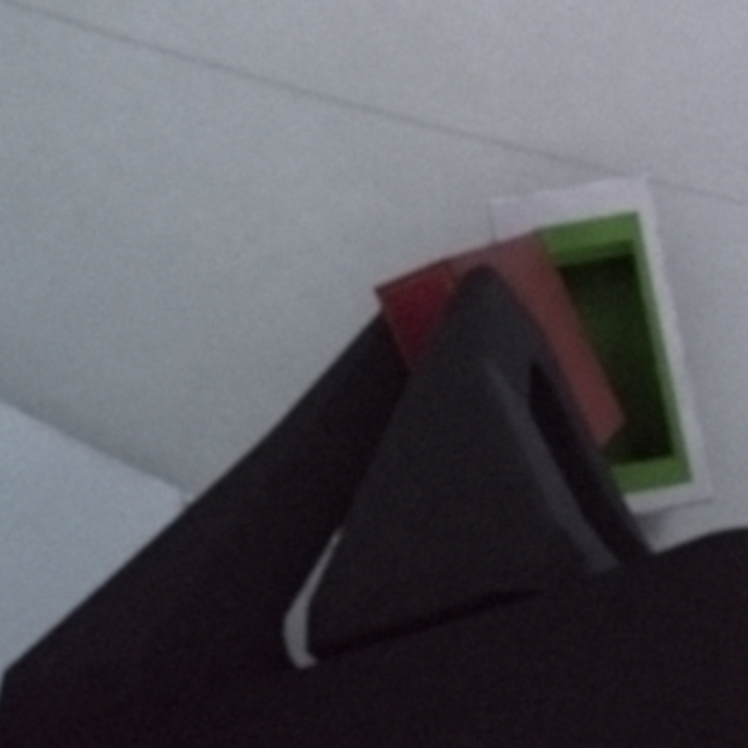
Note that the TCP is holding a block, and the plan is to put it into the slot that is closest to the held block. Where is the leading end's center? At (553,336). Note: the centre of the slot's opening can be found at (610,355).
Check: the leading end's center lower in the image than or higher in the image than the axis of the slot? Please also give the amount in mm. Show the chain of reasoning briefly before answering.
Leading end at (553,336), slot at (610,355)
Gap along the axis ≈ 4.7 mm
Pushed straight in, it lands at (555,338)
Its miss has a component of 15.8 px up in the image
Scale that way ≈ 6.34 px/mm
Offset = 15.8 / 6.34 = 2.5 mm
Answer: higher, 2.5 mm
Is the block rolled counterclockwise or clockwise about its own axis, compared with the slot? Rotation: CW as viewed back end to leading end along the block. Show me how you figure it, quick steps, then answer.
Across its leading end, its midline runs from (511,240) to (596,430)
Matched to the slot, that would run from (531,234) to (575,435)
So it's rolled about 12° counterclockwise
Answer: counterclockwise
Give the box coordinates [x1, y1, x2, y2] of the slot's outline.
[545, 237, 677, 474]
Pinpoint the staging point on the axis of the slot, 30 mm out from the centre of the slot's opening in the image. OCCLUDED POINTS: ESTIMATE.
(604,341)
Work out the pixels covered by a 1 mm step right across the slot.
6.5
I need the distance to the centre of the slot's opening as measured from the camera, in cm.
19.8 cm
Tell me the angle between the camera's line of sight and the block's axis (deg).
18°
